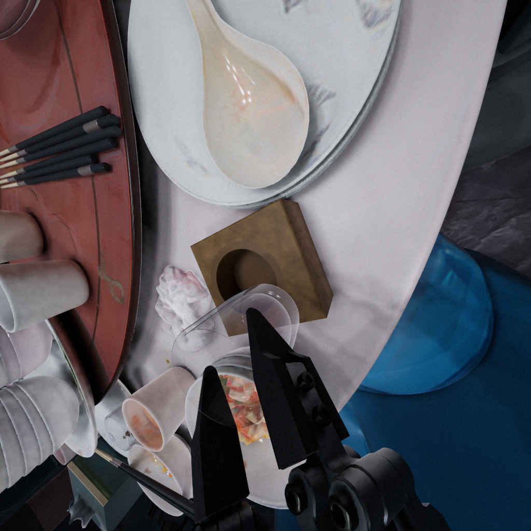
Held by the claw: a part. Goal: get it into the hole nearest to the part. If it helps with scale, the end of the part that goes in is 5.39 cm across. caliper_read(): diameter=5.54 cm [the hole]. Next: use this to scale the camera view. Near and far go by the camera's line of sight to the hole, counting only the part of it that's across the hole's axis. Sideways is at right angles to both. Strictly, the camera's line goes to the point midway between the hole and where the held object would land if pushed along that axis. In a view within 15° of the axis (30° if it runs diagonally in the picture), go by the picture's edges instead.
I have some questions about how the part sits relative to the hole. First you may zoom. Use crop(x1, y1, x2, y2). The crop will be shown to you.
crop(150, 220, 360, 430)
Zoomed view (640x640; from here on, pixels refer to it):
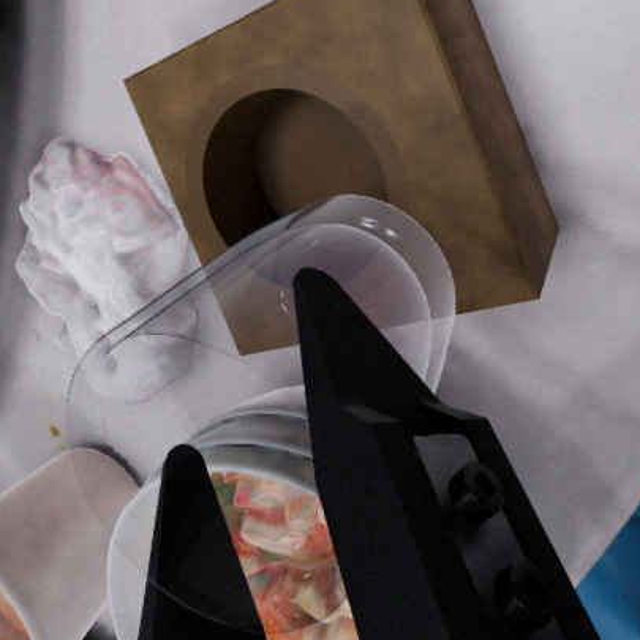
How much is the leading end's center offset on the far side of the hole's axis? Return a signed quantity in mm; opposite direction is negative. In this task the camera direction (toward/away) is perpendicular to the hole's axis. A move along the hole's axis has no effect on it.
-1.1
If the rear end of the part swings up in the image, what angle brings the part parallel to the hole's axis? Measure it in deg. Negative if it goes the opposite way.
1
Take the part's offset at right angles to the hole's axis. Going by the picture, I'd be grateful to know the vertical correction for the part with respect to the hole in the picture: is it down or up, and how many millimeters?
Up, 30.1 mm
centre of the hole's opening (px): (289, 193)
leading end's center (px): (362, 284)
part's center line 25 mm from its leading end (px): (319, 336)
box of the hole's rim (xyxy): [202, 89, 388, 291]
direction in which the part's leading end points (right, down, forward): [0.38, -0.23, 0.89]
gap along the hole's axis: 1.9 mm
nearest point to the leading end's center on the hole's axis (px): (285, 195)
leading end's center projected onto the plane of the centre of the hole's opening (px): (364, 281)
